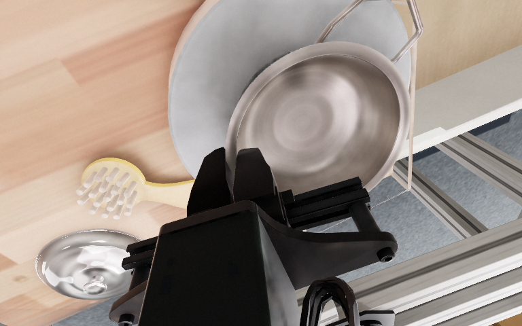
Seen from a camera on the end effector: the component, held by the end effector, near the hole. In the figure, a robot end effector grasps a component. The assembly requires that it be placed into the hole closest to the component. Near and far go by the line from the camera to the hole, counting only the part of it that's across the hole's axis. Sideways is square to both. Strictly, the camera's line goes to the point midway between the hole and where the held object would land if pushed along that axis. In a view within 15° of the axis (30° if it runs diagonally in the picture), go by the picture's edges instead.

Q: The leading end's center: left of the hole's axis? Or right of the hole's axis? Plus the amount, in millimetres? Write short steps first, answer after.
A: Leading end at (302, 123), hole at (298, 117)
Gap along the axis ≈ 6.0 mm
Pushed straight in, it lands at (298, 118)
Its miss has a component of 1.0 px left
Scale that way ≈ 1.7 px/mm
Offset = 1.0 / 1.7 = 0.6 mm
Answer: left, 0.6 mm
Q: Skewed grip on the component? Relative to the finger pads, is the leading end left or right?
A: left
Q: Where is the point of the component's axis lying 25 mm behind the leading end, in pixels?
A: (318, 142)
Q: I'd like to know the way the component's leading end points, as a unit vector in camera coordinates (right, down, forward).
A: [-0.21, -0.51, 0.84]
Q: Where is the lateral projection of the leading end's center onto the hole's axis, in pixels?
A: (302, 121)
